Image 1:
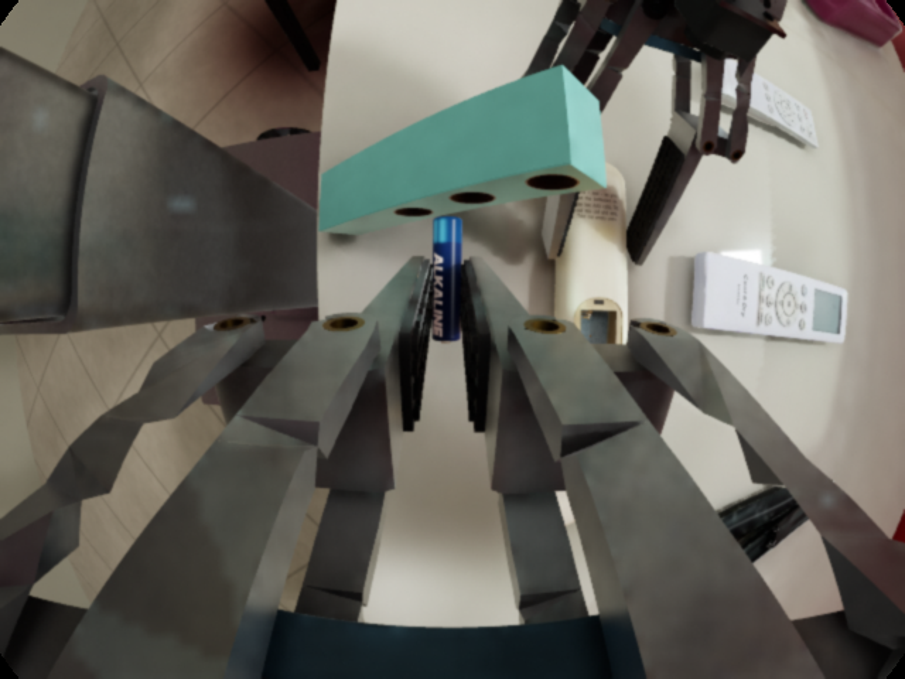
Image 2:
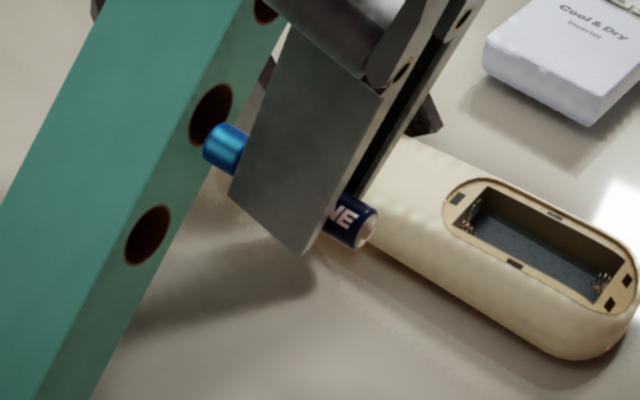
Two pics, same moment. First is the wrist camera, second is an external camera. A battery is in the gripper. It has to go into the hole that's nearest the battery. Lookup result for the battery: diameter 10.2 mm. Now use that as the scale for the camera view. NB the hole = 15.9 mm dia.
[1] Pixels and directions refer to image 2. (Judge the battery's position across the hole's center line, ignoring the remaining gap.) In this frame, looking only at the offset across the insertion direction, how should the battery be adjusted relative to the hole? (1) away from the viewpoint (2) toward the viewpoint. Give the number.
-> 1
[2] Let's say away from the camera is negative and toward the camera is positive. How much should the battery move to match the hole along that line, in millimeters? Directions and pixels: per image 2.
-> -8 mm
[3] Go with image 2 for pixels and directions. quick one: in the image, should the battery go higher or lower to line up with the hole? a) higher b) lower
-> a
